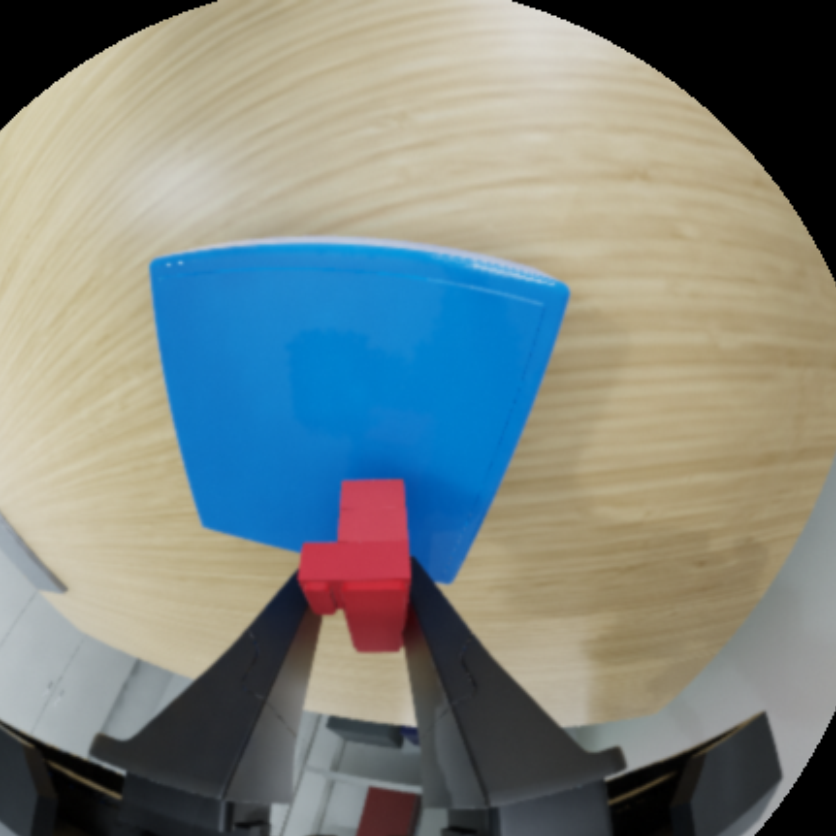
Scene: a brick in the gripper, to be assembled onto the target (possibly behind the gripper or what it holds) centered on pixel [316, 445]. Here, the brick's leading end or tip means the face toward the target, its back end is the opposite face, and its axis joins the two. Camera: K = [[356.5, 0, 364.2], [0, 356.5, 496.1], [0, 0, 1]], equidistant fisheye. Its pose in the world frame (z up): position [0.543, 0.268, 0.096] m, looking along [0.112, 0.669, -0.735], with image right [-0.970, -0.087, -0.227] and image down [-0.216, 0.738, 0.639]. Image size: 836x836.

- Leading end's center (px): [375, 534]
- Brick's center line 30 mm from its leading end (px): [376, 625]
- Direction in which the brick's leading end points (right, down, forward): [0.01, -0.74, 0.67]
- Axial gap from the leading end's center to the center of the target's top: 6.4 mm
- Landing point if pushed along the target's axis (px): [379, 519]
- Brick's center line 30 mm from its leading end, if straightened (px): [351, 617]
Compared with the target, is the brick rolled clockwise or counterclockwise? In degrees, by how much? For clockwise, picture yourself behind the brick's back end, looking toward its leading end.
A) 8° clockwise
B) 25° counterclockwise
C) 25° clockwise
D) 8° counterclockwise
D
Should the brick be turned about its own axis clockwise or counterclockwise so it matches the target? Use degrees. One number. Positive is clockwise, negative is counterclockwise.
8
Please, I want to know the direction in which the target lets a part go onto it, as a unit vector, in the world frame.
[0.00, 0.00, -1.00]
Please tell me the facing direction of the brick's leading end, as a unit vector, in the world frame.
[0.22, -0.10, -0.97]
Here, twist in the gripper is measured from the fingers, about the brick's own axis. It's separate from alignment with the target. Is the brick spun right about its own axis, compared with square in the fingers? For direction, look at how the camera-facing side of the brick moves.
No
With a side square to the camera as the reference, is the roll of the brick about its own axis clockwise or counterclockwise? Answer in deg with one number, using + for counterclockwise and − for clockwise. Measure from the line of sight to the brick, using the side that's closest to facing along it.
2
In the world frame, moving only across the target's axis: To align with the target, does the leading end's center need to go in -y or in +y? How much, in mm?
-y, 23.7 mm
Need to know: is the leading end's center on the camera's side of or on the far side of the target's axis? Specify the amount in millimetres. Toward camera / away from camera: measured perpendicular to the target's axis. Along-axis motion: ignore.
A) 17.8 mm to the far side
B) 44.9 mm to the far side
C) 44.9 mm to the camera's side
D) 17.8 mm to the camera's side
A
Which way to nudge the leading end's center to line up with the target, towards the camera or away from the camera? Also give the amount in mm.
Towards, 17.8 mm
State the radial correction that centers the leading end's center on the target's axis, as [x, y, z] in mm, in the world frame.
[21.4, -23.7, 0.0]
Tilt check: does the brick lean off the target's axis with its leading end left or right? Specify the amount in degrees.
Left, 14°
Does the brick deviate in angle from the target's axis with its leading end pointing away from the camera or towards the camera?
Towards
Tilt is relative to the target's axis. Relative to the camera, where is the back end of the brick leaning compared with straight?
Away from the camera
